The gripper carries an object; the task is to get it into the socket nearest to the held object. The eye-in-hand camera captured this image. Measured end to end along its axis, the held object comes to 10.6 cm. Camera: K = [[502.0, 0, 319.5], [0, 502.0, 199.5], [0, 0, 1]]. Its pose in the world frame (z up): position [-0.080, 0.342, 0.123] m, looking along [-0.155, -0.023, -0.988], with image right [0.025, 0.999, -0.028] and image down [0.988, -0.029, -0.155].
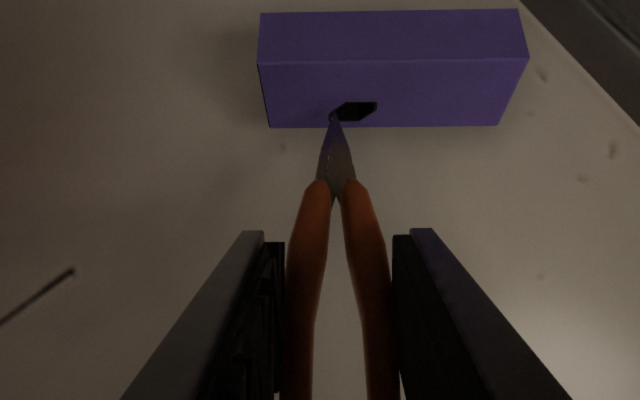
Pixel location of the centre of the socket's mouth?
x=352, y=112

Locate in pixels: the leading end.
x=333, y=110

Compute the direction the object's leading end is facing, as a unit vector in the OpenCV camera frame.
[0.00, -0.75, 0.66]

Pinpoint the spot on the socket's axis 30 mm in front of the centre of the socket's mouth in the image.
x=355, y=216

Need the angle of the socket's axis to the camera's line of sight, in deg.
52

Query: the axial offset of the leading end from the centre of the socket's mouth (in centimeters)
0.36

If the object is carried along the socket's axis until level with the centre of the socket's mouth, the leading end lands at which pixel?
x=333, y=99

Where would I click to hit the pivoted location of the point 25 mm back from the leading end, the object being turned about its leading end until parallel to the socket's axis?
x=334, y=200

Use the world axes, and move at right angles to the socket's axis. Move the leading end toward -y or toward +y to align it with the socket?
+y

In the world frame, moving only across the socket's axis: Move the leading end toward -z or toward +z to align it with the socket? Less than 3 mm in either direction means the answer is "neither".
-z

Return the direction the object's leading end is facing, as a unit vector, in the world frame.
[-0.84, 0.01, -0.54]

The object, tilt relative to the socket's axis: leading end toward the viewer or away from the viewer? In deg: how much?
14 degrees away

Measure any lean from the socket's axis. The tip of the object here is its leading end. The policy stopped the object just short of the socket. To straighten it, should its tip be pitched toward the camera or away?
Its tip should be pitched toward the camera.

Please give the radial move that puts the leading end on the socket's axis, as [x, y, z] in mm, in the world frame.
[1.8, 4.8, -4.9]

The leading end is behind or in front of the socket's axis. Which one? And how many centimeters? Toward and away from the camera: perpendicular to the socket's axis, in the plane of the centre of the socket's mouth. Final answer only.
0.53 cm in front

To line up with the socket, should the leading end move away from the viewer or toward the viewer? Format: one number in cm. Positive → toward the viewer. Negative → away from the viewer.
-0.53

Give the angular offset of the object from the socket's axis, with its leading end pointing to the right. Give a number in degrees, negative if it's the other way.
-1
